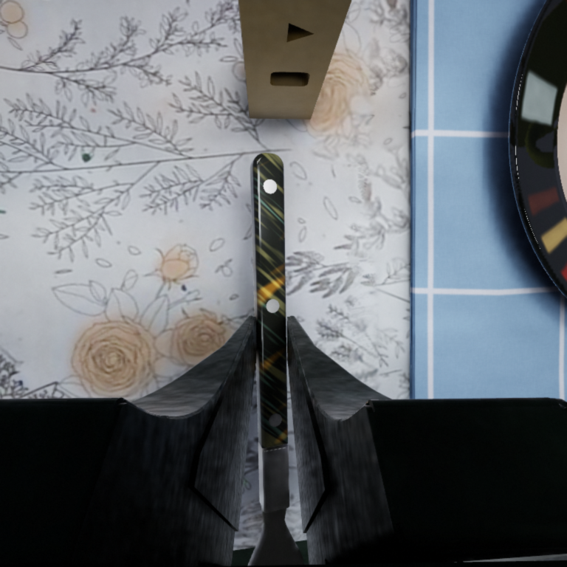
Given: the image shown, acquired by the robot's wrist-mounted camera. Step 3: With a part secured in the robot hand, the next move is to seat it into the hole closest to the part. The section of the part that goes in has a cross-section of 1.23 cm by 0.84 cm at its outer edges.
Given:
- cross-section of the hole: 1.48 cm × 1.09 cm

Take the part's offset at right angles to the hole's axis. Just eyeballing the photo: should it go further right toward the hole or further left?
It should go further right.
